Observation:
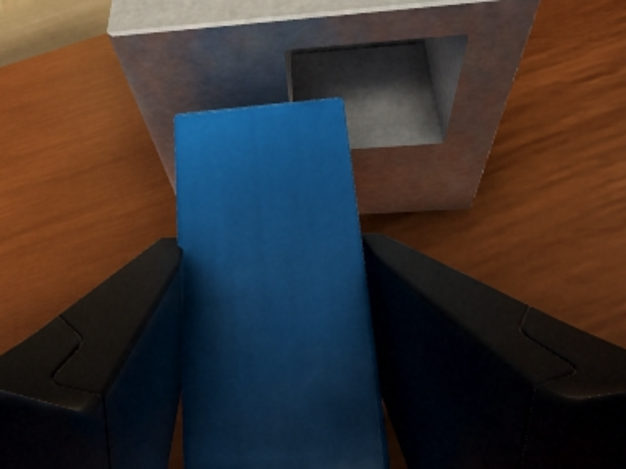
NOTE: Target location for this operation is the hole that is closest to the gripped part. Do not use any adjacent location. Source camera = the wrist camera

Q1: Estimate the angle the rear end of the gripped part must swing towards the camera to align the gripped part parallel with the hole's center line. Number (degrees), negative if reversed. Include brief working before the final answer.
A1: If it were straight, the gripped part would be seen about 55° from end-on
It's seen about 68° from end-on
Its rear end leans 68 - 55 = 13° further from the camera, so its leading end points nearer to the camera
Answer: 13

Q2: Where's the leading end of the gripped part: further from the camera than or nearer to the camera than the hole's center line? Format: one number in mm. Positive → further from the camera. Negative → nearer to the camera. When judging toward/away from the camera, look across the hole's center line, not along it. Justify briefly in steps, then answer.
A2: Leading end at x=263, y=136, hole at x=371, y=100
Gap along the axis ≈ 5.0 mm
Pushed straight in, it lands at x=263, y=114
Its miss has a component of 5.3 px further from the camera
Scale that way ≈ 3.29 px/mm
Offset = 5.3 / 3.29 = 1.6 mm
Answer: 1.6

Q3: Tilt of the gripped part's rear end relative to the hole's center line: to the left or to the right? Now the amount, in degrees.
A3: 2° right

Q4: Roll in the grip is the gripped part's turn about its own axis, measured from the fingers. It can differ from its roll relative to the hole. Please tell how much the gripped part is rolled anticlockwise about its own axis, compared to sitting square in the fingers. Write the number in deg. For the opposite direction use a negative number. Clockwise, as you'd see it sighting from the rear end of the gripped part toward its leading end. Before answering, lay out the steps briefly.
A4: Across its leading end, its midline runs from x=188, y=143 to x=340, y=128
Square in the fingers, that would run from x=187, y=140 to x=339, y=132
So it's rolled about 8° anticlockwise
Answer: 8

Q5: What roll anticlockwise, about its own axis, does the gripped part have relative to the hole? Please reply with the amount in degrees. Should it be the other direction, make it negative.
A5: -1

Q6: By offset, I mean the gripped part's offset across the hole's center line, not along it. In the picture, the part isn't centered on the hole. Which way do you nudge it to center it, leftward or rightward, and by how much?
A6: Rightward, 19.8 mm

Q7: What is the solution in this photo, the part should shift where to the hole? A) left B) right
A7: B

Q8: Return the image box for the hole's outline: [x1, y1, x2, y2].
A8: [283, 34, 469, 152]

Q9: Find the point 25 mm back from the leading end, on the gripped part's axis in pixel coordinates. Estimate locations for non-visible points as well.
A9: x=274, y=271

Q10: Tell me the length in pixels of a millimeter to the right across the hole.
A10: 5.6

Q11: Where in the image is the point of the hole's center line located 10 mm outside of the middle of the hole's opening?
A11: x=376, y=146
